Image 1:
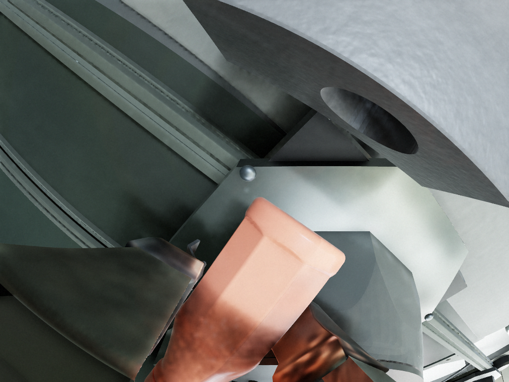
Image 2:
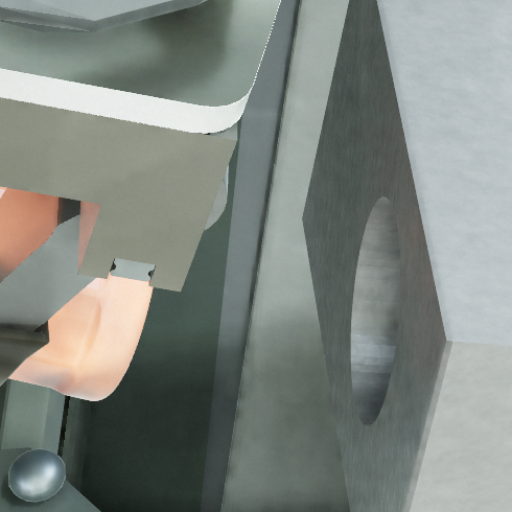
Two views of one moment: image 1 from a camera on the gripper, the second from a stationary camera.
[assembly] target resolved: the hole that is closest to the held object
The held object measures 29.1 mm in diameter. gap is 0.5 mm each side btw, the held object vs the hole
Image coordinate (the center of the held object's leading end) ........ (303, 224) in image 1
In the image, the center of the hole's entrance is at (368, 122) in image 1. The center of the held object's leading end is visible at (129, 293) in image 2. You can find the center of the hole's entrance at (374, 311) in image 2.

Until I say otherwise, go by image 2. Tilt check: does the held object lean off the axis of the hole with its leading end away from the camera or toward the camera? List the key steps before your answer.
Leading end at (129, 293)
10 mm back along its center line: (54, 276)
If it were straight, that would be at (51, 287)
The difference has a component of 0.7 px toward the camera
At about 0.93 px/mm, that's 0.7 / 0.93 = 0.8 mm
Its back end leans asin(0.8 / 10) = 5° that way, so its leading end points away from the camera
Final answer: Away
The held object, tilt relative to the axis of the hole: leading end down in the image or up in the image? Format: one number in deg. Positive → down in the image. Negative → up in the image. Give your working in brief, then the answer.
Leading end at (129, 293)
10 mm back along its center line: (54, 276)
If it were straight, that would be at (51, 287)
The difference has a component of 11.8 px up in the image
At about 7.85 px/mm, that's 11.8 / 7.85 = 1.5 mm
Its back end leans asin(1.5 / 10) = 9° that way, so its leading end points down in the image
Final answer: 9
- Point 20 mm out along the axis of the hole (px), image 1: (329, 186)
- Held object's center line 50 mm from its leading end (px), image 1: (204, 354)
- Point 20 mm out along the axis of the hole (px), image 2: (223, 300)
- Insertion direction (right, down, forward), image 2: [0.97, 0.07, 0.23]
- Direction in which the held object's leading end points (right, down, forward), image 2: [0.93, 0.21, 0.31]
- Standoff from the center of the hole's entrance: 32.2 mm
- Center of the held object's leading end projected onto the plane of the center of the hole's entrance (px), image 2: (374, 311)
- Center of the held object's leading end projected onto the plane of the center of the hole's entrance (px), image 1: (368, 122)
